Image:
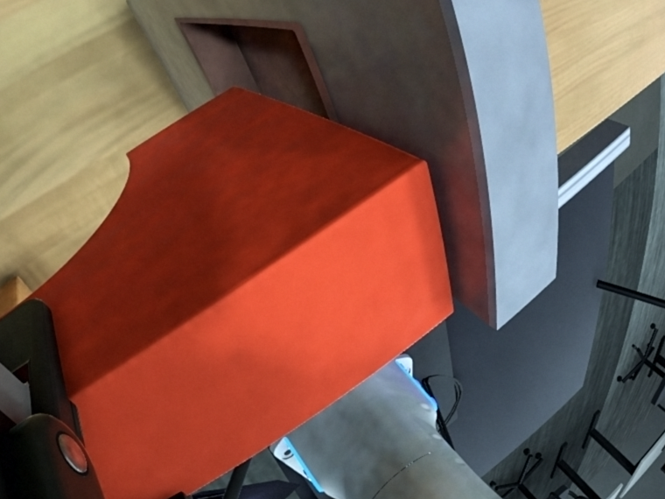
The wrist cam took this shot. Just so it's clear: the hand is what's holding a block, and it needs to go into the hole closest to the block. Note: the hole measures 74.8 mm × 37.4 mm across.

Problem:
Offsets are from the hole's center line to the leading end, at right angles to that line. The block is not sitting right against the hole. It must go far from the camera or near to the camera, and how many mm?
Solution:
Far from the camera, by 22.1 mm.
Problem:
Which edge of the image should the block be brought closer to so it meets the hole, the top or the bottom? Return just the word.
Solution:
top
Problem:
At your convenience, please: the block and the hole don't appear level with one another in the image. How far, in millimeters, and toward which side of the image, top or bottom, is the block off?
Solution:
Toward the bottom, 29.8 mm
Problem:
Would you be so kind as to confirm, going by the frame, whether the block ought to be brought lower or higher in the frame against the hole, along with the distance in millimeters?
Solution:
Higher, 29.8 mm
